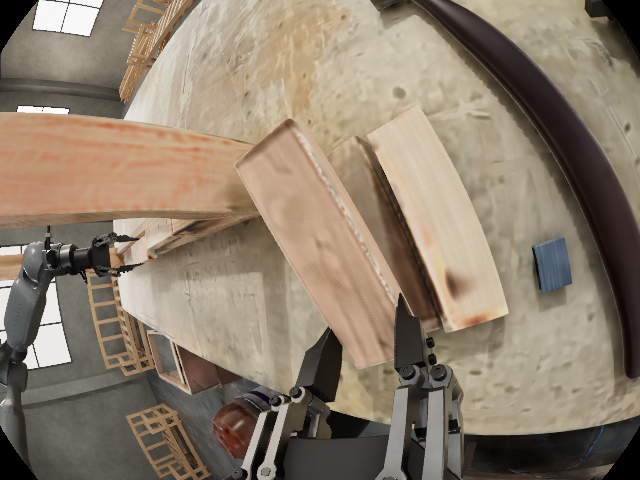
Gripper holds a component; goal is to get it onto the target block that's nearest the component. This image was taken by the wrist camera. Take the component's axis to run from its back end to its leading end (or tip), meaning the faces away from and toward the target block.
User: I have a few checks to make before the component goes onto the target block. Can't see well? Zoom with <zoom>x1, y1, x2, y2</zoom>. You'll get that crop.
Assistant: <zoom>210, 40, 580, 410</zoom>
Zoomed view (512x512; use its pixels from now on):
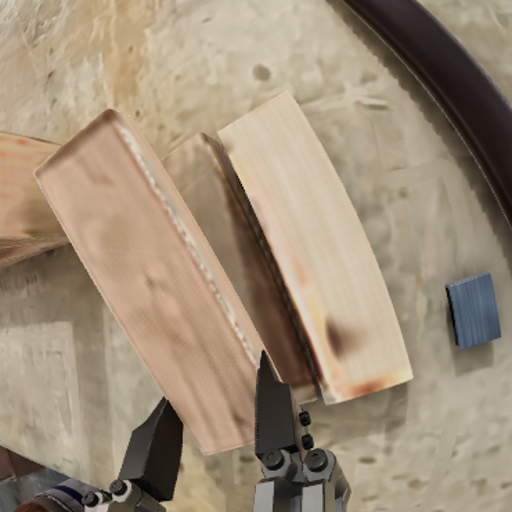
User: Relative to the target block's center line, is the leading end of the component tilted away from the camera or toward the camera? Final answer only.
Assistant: away
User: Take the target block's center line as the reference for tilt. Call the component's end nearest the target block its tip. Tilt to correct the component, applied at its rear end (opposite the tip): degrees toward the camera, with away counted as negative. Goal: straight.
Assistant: -13°
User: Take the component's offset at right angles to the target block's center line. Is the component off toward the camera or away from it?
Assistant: away
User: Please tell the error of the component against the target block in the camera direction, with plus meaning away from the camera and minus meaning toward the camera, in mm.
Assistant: +7.0 mm
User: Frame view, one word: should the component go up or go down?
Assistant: up
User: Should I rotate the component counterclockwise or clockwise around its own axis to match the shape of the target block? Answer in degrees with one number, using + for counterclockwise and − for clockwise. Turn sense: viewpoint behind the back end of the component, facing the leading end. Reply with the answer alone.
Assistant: -1
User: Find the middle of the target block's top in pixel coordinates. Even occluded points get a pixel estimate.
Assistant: (221, 276)
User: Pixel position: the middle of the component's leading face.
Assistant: (177, 286)
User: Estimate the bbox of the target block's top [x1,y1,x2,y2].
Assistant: [136, 129, 319, 422]
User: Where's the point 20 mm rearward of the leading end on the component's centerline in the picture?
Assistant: (163, 300)
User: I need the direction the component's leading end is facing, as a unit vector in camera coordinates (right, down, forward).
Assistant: [0.34, -0.26, 0.90]
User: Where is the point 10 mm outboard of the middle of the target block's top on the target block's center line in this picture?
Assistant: (213, 277)
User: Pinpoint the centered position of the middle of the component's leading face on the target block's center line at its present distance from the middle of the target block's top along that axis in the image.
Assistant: (189, 279)
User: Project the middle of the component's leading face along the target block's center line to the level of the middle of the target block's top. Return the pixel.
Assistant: (210, 281)
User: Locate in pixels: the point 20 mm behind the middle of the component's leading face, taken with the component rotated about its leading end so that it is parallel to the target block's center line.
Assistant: (152, 290)
